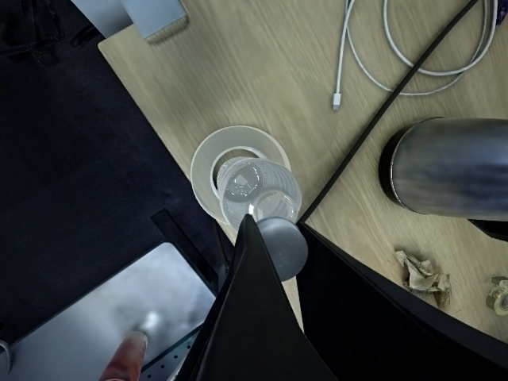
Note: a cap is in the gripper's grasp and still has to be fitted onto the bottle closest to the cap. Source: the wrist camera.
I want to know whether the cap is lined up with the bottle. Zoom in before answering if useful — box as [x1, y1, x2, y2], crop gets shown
[200, 180, 320, 300]
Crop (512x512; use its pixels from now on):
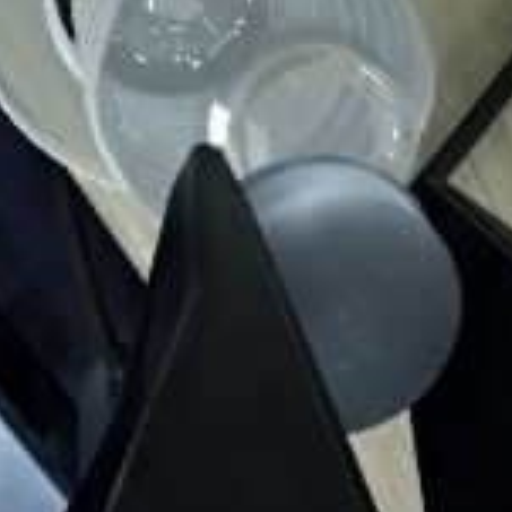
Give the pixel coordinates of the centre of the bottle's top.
[333, 149]
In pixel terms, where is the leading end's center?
[311, 272]
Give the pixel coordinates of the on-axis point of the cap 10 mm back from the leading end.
[336, 313]
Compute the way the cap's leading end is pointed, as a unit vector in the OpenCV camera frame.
[-0.18, -0.19, 0.97]
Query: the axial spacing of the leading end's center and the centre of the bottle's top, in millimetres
23.1
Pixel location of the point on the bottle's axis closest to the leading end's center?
[389, 203]
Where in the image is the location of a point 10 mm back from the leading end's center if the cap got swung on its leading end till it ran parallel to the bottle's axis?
[336, 310]
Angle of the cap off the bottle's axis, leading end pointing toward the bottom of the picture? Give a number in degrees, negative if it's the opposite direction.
-2
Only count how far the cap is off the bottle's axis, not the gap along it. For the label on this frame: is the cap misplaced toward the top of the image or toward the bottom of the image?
Bottom
